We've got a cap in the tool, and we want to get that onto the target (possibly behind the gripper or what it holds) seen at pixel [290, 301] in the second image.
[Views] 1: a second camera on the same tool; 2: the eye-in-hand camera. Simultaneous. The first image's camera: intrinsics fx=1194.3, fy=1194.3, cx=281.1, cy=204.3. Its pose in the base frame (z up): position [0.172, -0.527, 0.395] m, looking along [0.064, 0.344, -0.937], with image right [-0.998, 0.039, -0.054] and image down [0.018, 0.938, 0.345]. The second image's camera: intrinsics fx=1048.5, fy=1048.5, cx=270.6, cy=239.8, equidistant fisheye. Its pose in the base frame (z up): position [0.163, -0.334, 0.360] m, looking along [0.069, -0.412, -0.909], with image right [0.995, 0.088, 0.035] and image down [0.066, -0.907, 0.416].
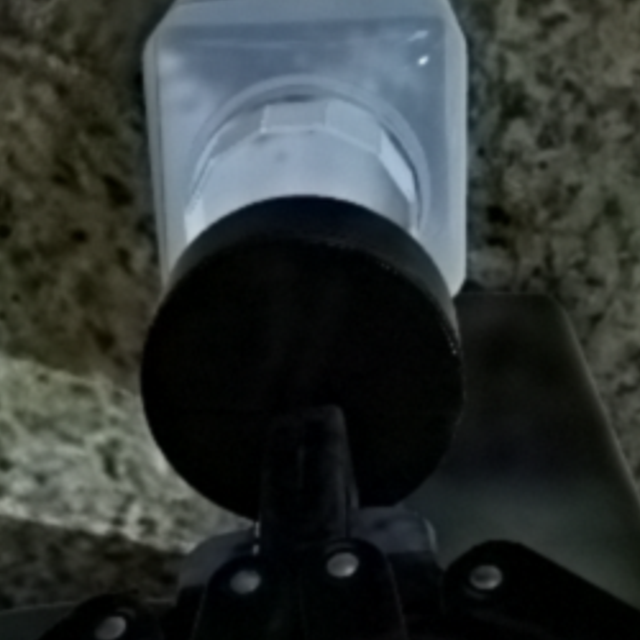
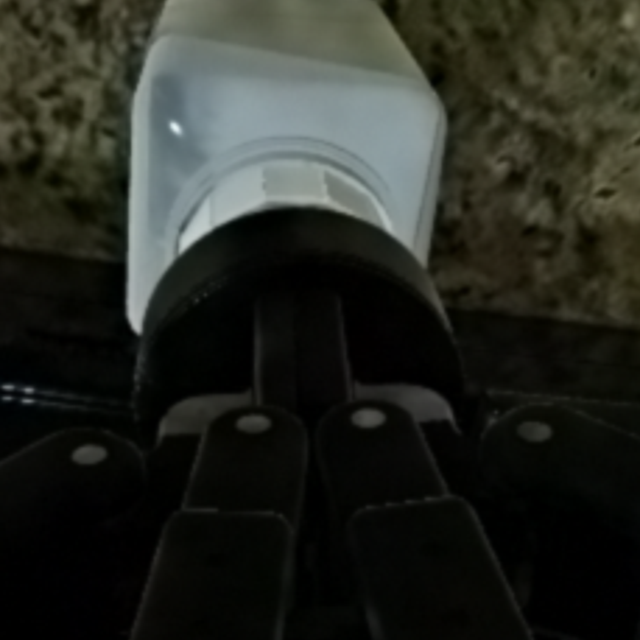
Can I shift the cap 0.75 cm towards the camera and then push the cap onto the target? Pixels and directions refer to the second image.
No. That move goes the wrong way. Move the cap 0.75 cm away from the camera. Then slide it straight on.
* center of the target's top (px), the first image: (301, 236)
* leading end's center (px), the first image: (306, 335)
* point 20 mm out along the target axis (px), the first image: (297, 275)
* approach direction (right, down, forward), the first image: [0.05, -0.35, 0.94]
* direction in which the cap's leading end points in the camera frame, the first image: [0.07, -0.34, 0.94]
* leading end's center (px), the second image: (293, 346)
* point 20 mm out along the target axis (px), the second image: (295, 350)
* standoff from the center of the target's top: 3.10 cm
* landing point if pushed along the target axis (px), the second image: (285, 270)
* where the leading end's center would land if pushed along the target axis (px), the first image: (311, 268)
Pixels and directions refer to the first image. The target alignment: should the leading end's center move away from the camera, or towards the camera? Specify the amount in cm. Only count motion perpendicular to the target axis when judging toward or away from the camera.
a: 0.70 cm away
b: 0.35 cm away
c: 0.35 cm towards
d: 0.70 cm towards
d
